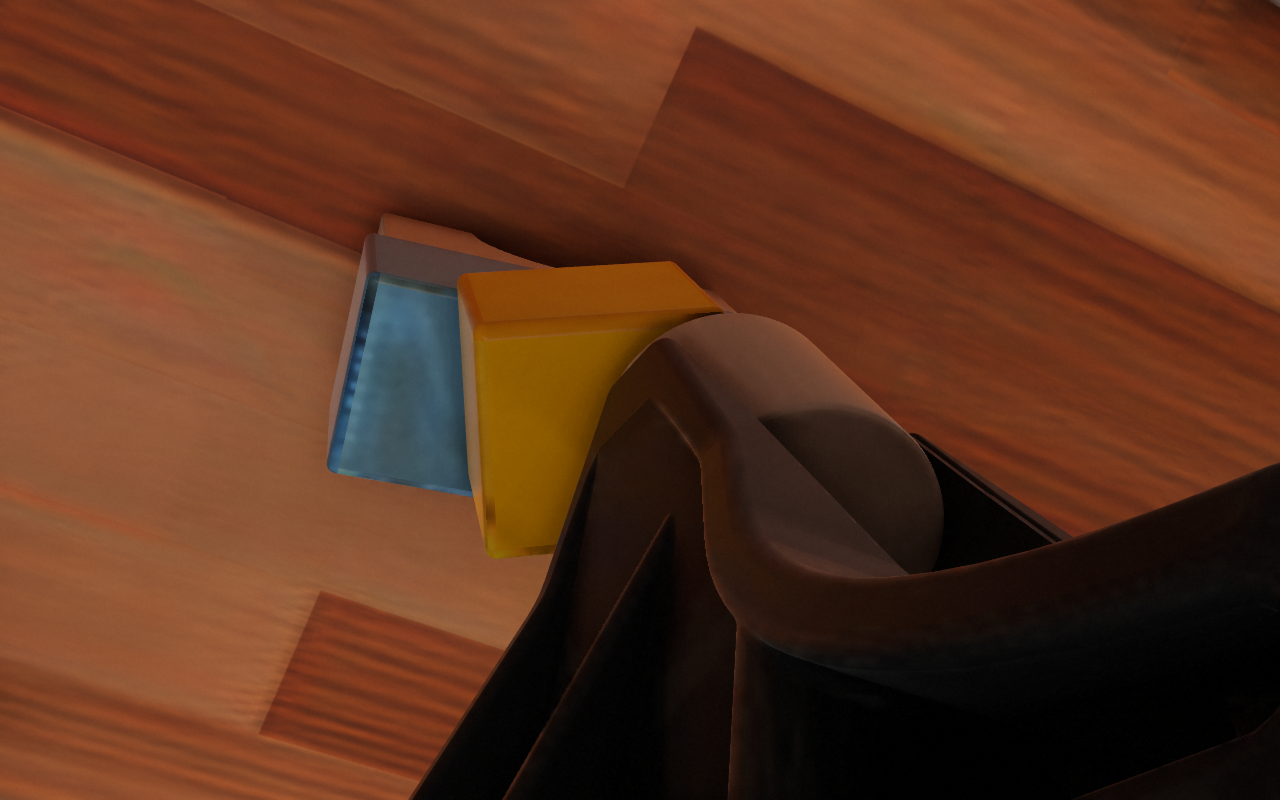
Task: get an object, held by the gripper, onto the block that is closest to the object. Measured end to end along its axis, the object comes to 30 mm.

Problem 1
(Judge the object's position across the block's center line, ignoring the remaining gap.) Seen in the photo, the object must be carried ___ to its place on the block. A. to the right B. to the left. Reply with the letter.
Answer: B

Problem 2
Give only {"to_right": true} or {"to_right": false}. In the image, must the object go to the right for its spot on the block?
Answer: {"to_right": false}

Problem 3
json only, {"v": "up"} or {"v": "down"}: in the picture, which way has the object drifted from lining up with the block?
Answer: {"v": "up"}

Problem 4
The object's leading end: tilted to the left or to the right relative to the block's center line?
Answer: left

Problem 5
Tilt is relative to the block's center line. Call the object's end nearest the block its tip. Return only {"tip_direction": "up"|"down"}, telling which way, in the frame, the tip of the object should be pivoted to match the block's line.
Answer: {"tip_direction": "down"}

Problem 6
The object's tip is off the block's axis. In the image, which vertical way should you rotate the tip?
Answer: Down

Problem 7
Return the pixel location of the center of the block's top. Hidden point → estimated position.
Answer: (606, 438)

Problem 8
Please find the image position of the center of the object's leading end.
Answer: (721, 430)

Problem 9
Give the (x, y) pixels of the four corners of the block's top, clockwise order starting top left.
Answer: (472, 327), (730, 309), (730, 540), (486, 564)

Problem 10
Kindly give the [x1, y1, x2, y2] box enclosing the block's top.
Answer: [472, 309, 730, 564]

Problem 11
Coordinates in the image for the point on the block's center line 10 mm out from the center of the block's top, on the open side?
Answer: (622, 467)

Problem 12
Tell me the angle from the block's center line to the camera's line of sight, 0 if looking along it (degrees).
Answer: 21.4

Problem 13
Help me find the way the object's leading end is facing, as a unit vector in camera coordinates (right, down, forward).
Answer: [-0.22, -0.35, 0.91]

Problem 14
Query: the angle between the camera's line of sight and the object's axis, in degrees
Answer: 27.1

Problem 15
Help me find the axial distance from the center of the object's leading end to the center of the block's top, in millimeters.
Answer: 4

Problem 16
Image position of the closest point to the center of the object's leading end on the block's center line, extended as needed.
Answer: (613, 450)

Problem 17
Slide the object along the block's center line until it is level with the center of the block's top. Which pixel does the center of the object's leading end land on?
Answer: (712, 419)
